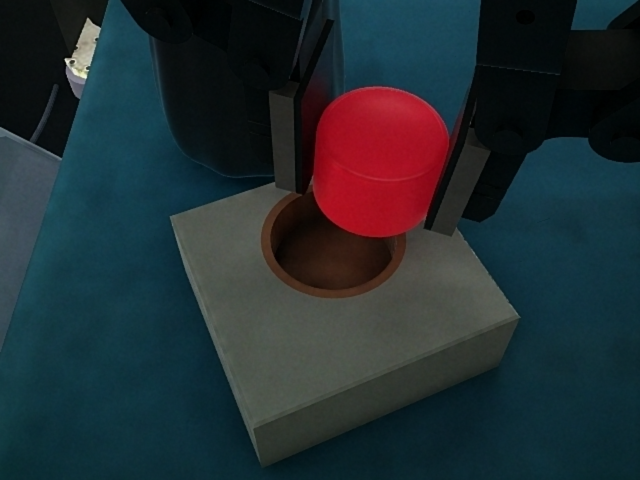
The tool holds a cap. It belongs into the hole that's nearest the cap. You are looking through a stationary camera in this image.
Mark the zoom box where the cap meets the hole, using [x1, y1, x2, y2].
[130, 0, 510, 380]
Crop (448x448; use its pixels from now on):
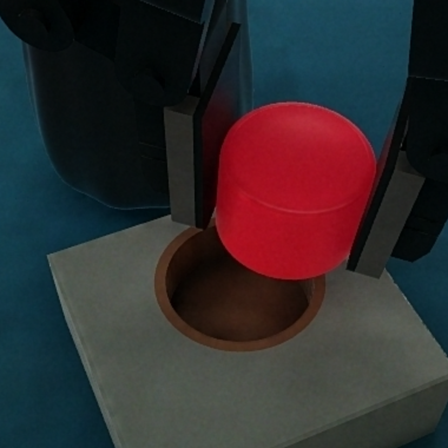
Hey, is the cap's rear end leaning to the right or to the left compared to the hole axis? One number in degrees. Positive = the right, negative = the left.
4
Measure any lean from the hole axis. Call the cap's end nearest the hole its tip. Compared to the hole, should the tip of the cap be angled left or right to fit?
Right.
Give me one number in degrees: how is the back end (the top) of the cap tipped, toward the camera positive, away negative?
+3°
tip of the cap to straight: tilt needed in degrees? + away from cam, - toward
-3°
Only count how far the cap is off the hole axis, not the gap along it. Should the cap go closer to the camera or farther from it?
Closer
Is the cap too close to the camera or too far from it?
Too far
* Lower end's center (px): (286, 219)
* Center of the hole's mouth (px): (239, 278)
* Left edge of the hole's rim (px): (165, 275)
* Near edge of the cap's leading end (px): (284, 279)
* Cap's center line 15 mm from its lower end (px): (295, 172)
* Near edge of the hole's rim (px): (235, 341)
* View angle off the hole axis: 37°
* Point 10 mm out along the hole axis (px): (240, 250)
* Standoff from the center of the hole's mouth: 13 mm
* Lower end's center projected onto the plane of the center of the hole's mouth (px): (283, 258)
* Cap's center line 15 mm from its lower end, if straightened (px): (291, 169)
